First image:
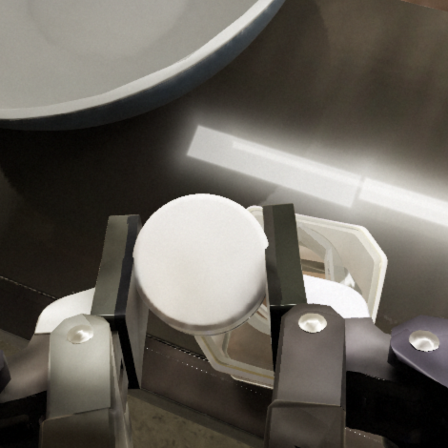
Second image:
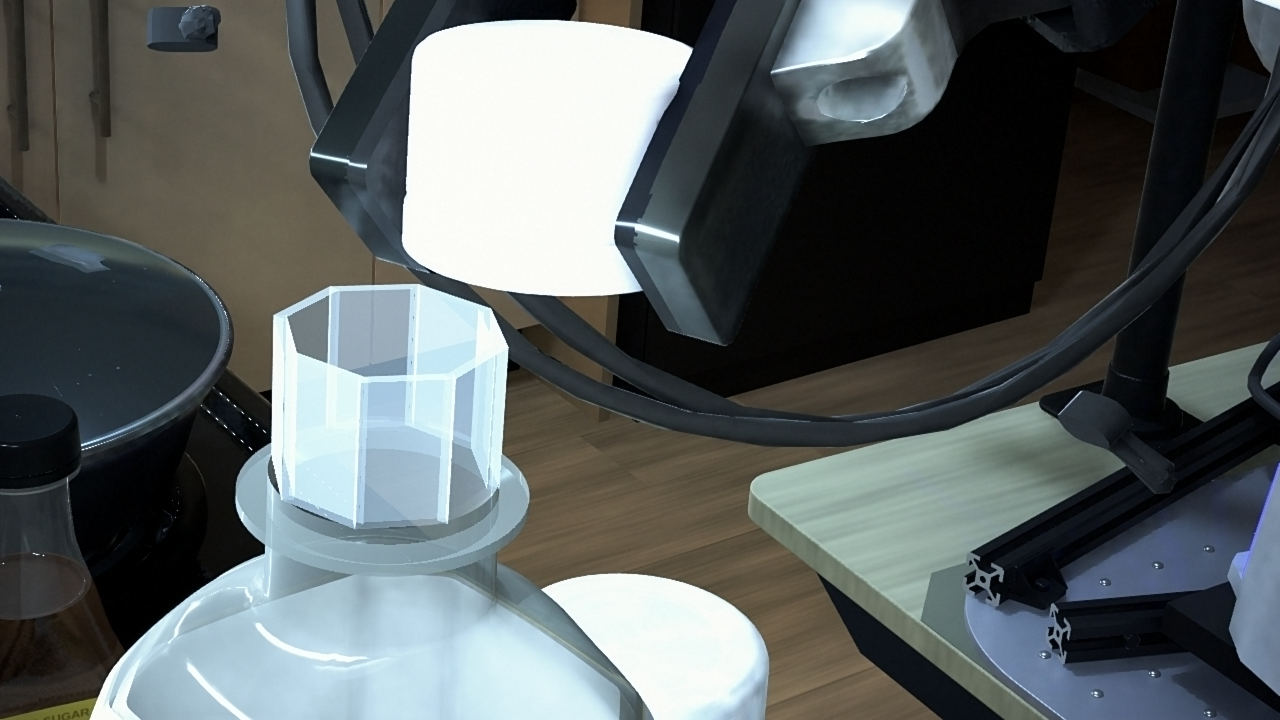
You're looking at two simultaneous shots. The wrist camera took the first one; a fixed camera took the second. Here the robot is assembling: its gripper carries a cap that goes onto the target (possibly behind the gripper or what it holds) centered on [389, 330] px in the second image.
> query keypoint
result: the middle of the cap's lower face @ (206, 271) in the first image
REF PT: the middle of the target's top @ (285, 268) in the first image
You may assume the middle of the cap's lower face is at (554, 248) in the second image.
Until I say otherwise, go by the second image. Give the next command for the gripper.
Tilt the cap's back end 6° nearer to the camera, pivoting on its leading end. Move the cap 17 mm to the left and 9 mm further from the camera. Then slide it straight on.

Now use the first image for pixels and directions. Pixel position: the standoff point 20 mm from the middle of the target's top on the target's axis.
(284, 253)

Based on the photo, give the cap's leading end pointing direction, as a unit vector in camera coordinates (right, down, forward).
[0.08, 0.16, 0.98]

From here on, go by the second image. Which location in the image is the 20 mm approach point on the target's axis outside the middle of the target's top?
(395, 161)

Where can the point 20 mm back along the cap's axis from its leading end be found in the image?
(564, 62)

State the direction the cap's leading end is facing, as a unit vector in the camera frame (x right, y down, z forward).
[-0.07, 0.94, 0.35]

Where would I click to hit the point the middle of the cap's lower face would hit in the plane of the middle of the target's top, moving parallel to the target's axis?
(545, 373)

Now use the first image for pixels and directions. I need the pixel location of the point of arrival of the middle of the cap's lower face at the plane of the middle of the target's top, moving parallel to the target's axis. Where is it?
(213, 280)

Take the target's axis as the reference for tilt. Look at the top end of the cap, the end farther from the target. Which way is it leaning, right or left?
Right
